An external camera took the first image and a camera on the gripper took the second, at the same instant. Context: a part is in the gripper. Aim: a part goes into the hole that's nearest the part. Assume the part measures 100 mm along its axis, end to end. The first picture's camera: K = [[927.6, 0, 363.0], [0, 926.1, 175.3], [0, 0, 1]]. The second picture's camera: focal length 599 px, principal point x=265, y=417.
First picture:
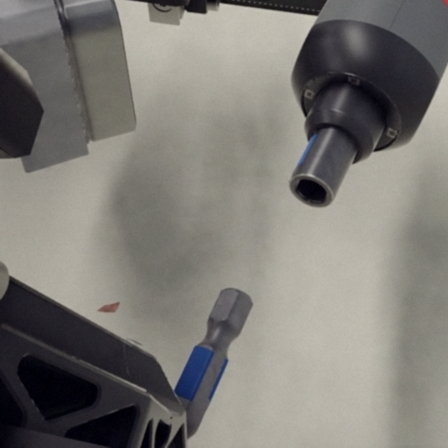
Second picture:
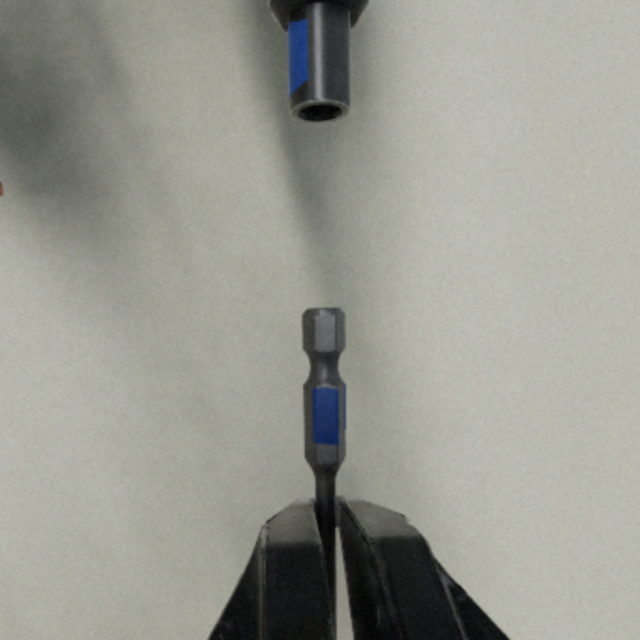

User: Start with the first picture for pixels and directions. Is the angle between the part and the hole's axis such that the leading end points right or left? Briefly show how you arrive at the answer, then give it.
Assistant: Leading end at x=238, y=295
20 mm back along its center line: x=193, y=393
If it were straight, that would be at x=189, y=388
The difference has a component of 5.6 px right
At about 5.91 px/mm, that's 5.6 / 5.91 = 0.9 mm
Its tail end leans asin(0.9 / 20) = 3° that way, so its leading end points left
So: left
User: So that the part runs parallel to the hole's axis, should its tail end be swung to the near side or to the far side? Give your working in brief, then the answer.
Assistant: If it were straight, the part would be seen about 61° from end-on
It's seen about 64° from end-on
Its tail end leans 64 - 61 = 3° to the far side, so its leading end points to the near side
So: near side
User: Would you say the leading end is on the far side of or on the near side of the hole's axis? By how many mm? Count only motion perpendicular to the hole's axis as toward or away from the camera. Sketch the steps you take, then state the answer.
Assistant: The first picture: leading end at x=238, y=295, hole at x=311, y=191
The second picture: leading end at x=323, y=307, hole at x=319, y=113
Let g be the gap along the axis, d the offset away from the first picture's camera, and s the offset to the right in the first picture
s ≈ -3.4 mm
In the first picture it looks 22.9 mm out along the axis: 0.8 g + 0.6 d + 0.01 s = 22.9
In the second picture it looks 0.3 mm across the axis (right is positive): -0.59 d + 0.81 s = 0.3
Solving: g = 32.5 mm, d = -5.2 mm
So: near side, 5.2 mm
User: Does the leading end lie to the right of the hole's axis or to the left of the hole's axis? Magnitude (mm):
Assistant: left, 3.4 mm
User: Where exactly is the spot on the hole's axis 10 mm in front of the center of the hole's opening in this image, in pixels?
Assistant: x=293, y=227
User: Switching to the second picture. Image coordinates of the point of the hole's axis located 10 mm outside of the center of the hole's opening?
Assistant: x=320, y=175
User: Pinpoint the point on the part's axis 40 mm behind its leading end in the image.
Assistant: x=325, y=536
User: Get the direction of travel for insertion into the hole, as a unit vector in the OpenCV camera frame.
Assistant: [-0.02, -0.99, -0.13]
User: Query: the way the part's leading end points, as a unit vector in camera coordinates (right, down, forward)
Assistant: [-0.03, -0.98, -0.20]
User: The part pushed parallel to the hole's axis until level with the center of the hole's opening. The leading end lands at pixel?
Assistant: x=321, y=98
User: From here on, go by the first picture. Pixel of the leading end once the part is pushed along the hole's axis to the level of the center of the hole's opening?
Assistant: x=303, y=171
